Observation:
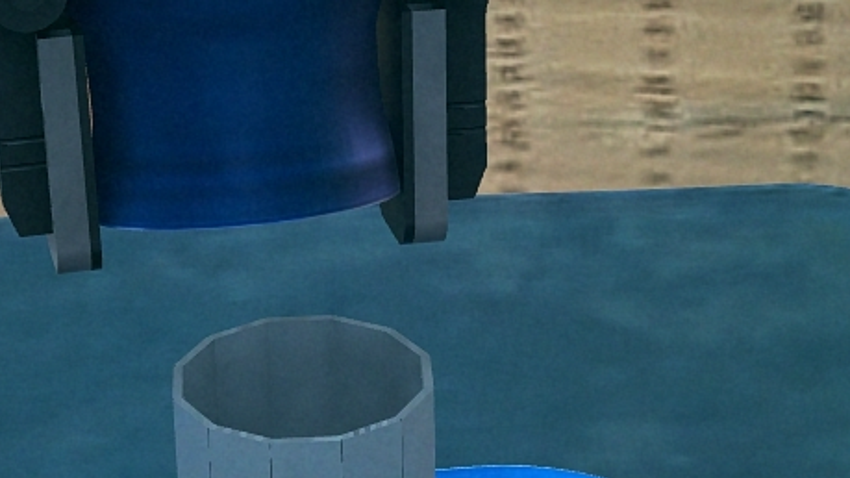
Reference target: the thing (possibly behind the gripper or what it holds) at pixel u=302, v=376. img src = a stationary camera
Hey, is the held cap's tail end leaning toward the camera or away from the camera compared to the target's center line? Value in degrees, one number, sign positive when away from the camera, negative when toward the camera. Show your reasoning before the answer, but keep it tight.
If it were straight, the held cap would be seen about 64° from end-on
It's seen about 82° from end-on
Its tail end leans 82 - 64 = 18° away from the camera, so its leading end points toward the camera
Answer: 18
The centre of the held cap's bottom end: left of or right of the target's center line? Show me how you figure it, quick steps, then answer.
Leading end at [246, 203], target at [302, 376]
Gap along the axis ≈ 25.7 mm
Pushed straight on, it lands at [253, 352]
Its miss has a component of 48.8 px left
Scale that way ≈ 6.51 px/mm
Offset = 48.8 / 6.51 = 7.5 mm
Answer: Left
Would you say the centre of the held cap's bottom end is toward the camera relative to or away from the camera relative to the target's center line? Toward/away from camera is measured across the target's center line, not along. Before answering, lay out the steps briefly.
Leading end at [246, 203], target at [302, 376]
Gap along the axis ≈ 25.7 mm
Pushed straight on, it lands at [253, 352]
Its miss has a component of 26.0 px away from the camera
Scale that way ≈ 3.14 px/mm
Offset = 26.0 / 3.14 = 8.3 mm
Answer: Away
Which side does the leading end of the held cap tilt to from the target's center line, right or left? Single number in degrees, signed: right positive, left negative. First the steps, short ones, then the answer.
Leading end at [246, 203]
30 mm back along its center line: [226, 5]
If it were straight, that would be at [237, 19]
The difference has a component of 10.4 px left
At about 6.76 px/mm, that's 10.4 / 6.76 = 1.5 mm
Its tail end leans asin(1.5 / 30) = 3° that way, so its leading end points right
Answer: 3
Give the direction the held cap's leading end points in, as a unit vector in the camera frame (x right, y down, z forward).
[0.09, 0.98, 0.18]
